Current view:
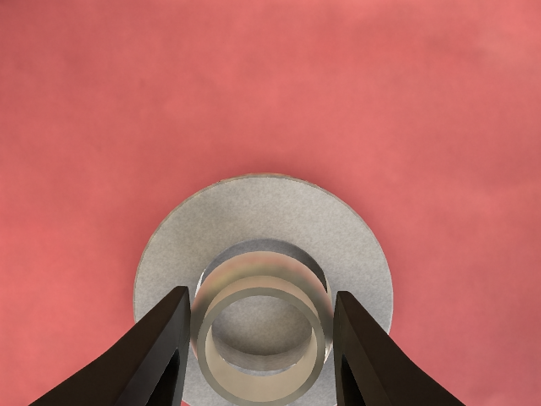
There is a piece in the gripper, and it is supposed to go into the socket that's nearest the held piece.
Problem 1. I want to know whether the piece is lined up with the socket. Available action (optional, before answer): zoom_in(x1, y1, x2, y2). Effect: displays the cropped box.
zoom_in(100, 100, 390, 390)
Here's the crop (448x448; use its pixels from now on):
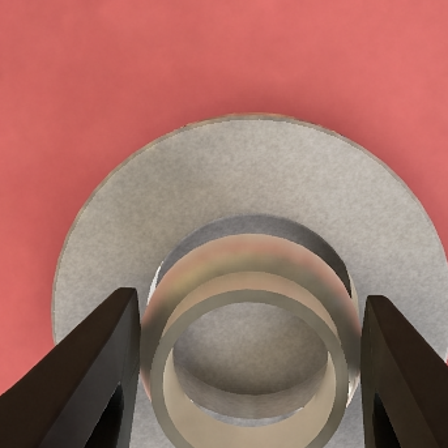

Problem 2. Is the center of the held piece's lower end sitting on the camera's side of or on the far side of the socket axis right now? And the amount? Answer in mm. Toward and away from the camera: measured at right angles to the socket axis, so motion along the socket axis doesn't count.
camera's side, 2.2 mm

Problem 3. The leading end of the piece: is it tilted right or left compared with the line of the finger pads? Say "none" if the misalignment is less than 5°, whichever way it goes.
none
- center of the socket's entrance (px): (252, 317)
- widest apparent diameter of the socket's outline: 213 px
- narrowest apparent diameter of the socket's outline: 205 px
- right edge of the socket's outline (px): (359, 320)
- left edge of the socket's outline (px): (146, 315)
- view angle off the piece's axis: 22°
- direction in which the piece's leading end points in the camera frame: [-0.01, -0.13, 0.99]
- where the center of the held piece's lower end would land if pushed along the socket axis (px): (251, 307)
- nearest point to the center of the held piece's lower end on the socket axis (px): (252, 350)
